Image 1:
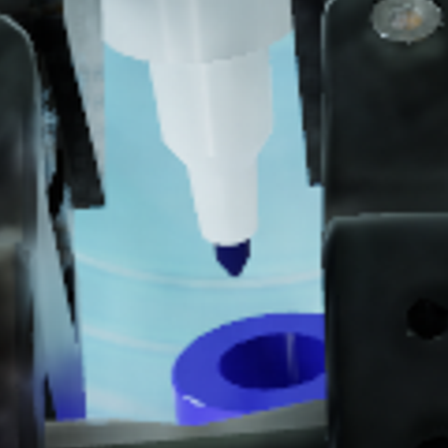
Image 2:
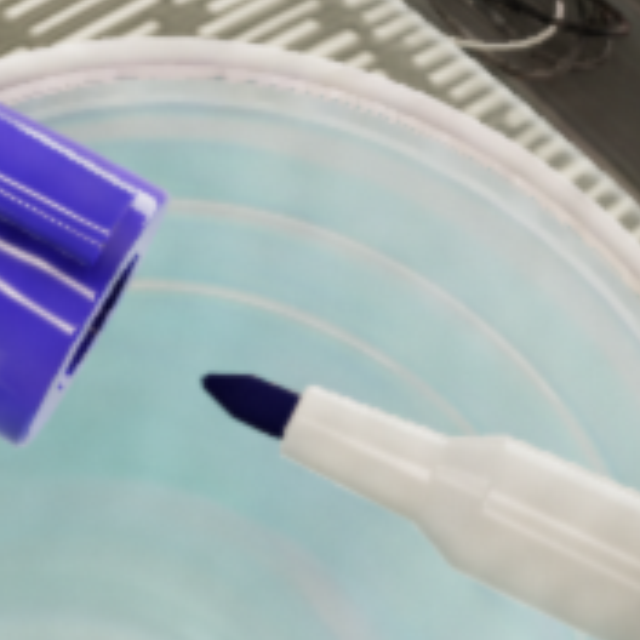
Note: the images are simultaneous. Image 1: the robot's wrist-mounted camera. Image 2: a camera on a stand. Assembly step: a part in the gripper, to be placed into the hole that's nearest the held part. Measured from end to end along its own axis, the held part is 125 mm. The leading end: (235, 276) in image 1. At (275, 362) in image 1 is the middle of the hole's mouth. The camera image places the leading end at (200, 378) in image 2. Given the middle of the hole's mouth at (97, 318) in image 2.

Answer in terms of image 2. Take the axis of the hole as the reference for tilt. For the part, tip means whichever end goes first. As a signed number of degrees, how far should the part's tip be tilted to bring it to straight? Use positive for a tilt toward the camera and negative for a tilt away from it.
+8°

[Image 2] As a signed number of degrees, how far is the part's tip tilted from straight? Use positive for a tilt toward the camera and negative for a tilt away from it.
-8°

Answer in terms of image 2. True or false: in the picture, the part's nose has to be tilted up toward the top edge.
True

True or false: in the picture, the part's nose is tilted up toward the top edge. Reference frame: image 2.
False

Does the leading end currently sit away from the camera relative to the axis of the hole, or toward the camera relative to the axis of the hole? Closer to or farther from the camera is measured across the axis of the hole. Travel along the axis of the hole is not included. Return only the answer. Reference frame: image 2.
away
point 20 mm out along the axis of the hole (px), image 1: (261, 213)
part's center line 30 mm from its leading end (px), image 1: (210, 74)
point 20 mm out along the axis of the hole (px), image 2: (344, 458)
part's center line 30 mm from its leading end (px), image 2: (572, 543)
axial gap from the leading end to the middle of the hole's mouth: 8.3 mm
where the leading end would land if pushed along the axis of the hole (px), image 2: (102, 322)
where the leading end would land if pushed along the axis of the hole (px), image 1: (241, 336)

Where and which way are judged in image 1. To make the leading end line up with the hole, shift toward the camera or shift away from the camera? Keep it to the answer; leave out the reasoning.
toward

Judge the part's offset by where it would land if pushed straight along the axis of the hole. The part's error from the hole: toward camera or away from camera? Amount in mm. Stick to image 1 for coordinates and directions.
Away from camera, 4.8 mm.
